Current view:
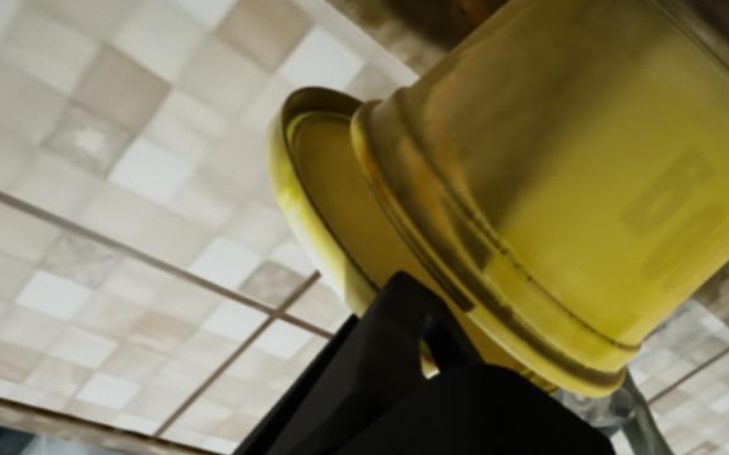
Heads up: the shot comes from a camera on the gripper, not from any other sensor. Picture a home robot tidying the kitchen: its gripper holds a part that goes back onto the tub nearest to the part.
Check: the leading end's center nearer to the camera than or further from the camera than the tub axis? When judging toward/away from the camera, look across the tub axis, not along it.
Nearer
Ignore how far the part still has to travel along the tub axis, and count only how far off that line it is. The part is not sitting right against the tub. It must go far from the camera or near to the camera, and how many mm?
Far from the camera, by 8.3 mm.
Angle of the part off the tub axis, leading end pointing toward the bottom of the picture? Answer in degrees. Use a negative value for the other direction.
0.8
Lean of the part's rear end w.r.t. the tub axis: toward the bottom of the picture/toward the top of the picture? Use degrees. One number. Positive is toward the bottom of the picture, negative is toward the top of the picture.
-0.8
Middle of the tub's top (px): (488, 237)
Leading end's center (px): (438, 224)
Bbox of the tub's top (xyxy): [349, 108, 614, 398]
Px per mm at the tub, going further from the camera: 0.9
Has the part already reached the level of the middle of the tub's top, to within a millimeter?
No
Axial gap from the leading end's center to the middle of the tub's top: 6.2 mm
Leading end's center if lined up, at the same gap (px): (474, 250)
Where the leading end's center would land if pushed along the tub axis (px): (453, 210)
